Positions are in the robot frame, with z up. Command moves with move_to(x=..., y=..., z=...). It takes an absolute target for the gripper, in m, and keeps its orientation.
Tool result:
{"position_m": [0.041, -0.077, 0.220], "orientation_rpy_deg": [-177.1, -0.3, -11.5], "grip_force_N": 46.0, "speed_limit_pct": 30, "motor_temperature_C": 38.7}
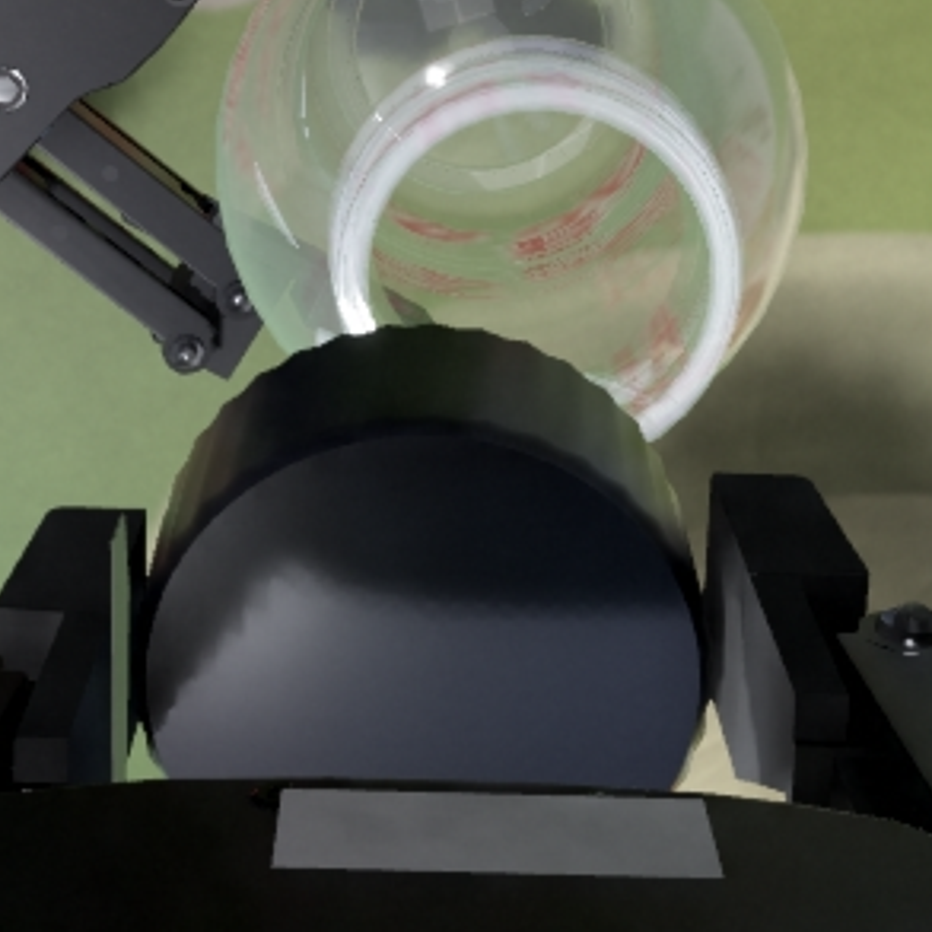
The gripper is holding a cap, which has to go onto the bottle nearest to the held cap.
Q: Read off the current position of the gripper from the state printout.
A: [0.041, -0.077, 0.220]
